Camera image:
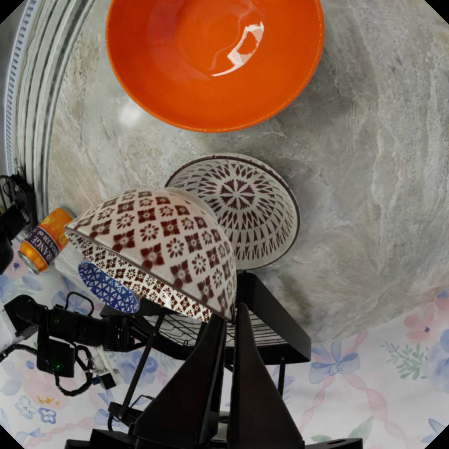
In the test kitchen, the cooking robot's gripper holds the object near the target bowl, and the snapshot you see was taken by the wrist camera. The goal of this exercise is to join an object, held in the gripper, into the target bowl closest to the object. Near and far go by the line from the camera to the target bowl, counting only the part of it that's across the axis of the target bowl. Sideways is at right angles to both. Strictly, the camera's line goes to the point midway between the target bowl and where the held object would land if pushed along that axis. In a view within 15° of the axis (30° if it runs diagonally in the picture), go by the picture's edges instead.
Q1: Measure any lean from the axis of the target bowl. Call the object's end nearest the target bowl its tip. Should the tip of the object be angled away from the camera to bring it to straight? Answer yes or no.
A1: yes
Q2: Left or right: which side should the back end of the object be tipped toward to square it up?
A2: Right
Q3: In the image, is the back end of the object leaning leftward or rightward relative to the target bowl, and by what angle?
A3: Leftward, 3.0°
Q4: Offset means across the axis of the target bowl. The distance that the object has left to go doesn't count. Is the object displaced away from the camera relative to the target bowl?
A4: No
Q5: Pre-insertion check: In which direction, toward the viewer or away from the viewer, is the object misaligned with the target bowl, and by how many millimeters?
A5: Toward the viewer, 6.2 mm
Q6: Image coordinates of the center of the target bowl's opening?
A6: (226, 224)
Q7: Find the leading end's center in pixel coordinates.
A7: (185, 212)
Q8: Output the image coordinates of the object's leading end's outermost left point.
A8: (155, 197)
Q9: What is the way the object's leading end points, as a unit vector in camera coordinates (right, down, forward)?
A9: [0.35, -0.78, 0.53]
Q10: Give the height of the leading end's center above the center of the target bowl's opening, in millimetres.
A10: 12.7
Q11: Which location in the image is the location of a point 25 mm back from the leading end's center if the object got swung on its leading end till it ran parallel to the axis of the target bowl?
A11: (172, 235)
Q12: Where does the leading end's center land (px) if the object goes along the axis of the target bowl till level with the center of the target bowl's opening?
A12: (191, 202)
